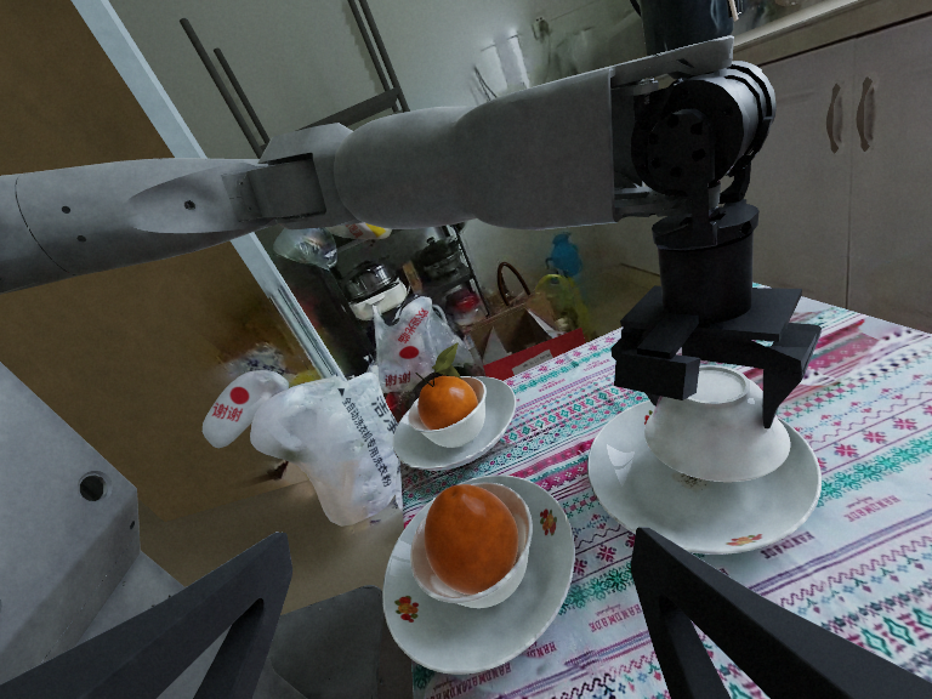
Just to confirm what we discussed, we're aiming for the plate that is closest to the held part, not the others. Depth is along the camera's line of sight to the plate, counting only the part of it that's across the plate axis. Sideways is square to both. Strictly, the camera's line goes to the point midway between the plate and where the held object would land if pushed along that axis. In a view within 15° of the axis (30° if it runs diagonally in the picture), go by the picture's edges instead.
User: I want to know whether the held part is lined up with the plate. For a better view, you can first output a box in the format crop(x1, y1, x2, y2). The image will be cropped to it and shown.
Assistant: crop(402, 169, 932, 699)
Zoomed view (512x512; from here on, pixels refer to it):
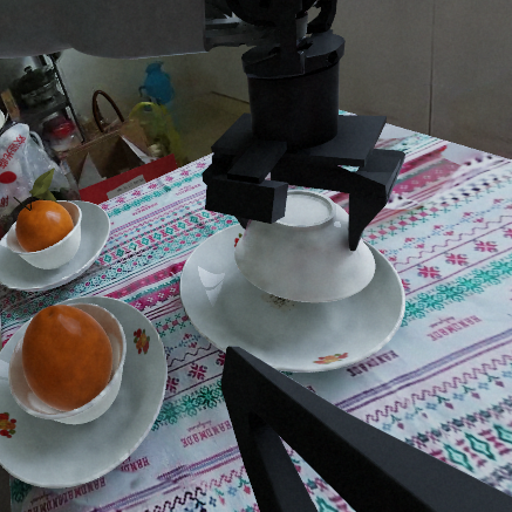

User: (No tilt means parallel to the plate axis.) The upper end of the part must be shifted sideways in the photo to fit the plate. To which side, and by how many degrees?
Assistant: Left, 4°

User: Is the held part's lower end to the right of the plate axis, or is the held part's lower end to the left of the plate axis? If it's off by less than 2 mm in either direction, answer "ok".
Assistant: Right

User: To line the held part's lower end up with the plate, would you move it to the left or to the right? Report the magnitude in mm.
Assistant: Left, 20.7 mm

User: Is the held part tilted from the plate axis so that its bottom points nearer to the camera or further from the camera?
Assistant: Nearer

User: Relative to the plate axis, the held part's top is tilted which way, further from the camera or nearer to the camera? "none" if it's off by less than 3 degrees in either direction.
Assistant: none

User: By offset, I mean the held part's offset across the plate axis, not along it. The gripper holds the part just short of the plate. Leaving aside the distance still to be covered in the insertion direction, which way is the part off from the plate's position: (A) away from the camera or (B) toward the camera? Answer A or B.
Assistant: A
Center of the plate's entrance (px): [277, 279]
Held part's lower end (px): [299, 256]
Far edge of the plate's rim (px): [269, 218]
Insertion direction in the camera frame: [0.36, 0.82, 0.44]
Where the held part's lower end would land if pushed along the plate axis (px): [299, 261]
